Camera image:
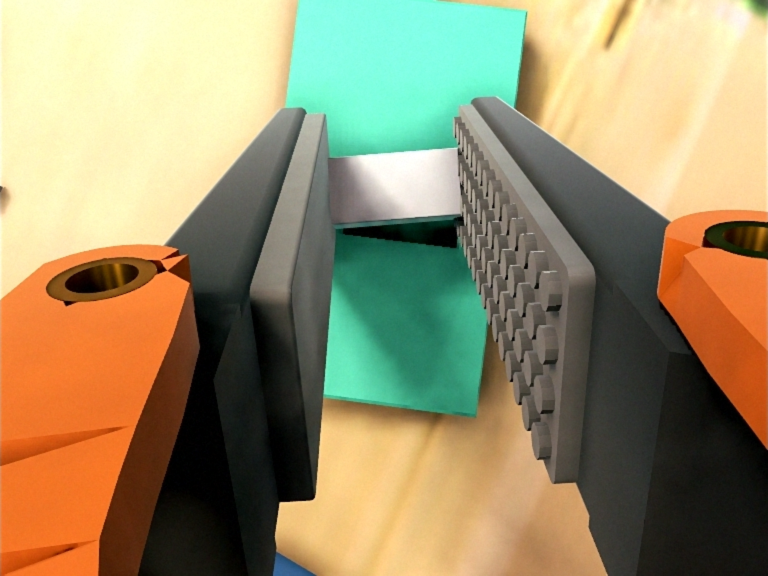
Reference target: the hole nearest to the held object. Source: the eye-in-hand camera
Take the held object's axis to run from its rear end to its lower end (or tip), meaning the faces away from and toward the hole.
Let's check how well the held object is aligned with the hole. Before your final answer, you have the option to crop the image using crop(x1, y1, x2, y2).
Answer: crop(280, 60, 560, 340)
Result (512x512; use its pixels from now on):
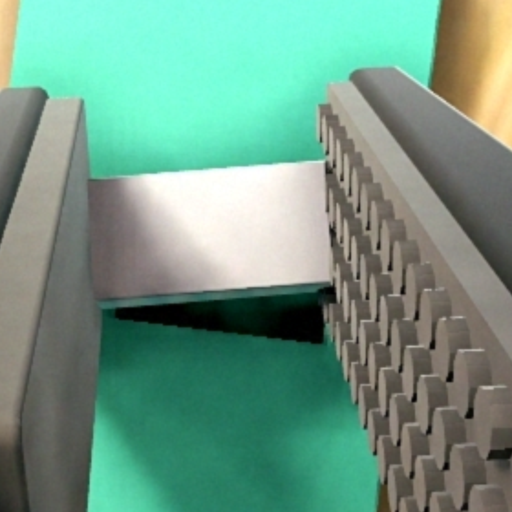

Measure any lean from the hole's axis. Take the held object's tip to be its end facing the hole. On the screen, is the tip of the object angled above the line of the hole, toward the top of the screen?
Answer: Yes

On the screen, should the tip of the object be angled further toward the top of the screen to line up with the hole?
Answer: No

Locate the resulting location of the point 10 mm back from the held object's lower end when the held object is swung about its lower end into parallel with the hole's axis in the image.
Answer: (201, 229)

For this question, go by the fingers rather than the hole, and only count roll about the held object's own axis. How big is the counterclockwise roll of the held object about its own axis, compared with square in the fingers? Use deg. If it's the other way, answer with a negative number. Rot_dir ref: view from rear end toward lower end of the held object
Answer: 1

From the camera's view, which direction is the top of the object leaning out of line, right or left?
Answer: Right

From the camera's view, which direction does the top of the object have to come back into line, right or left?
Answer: Left

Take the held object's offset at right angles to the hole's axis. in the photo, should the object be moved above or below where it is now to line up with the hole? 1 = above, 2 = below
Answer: 2

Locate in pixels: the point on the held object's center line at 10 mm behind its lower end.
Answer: (208, 233)

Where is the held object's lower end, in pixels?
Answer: (204, 245)

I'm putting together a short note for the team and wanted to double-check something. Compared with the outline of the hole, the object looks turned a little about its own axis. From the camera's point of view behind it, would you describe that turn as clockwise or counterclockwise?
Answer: Counterclockwise

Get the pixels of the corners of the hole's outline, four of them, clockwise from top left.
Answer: (120, 203), (341, 229), (326, 344), (106, 317)

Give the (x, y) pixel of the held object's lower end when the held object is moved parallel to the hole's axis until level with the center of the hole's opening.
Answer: (205, 250)

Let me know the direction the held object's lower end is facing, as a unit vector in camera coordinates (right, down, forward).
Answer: [-0.02, -0.04, 1.00]

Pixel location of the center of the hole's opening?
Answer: (223, 273)
